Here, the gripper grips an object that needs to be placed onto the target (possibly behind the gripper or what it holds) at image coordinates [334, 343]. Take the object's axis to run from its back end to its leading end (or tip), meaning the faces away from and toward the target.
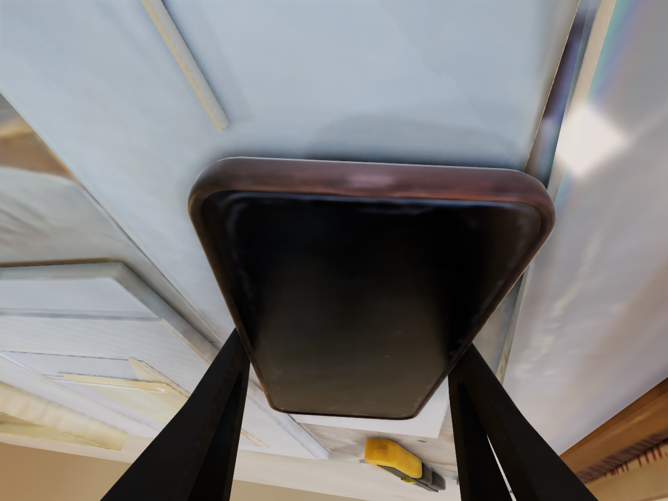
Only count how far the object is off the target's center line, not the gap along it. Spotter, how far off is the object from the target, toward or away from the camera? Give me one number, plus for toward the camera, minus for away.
+20.9 mm
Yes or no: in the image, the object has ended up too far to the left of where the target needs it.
No
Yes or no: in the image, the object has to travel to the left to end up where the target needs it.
Yes
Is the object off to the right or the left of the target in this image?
The right
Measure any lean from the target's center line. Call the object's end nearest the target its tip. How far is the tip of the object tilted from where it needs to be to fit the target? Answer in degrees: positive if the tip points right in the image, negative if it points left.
-5°
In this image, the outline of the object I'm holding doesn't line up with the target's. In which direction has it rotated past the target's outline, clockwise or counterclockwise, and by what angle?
Clockwise, 11°.
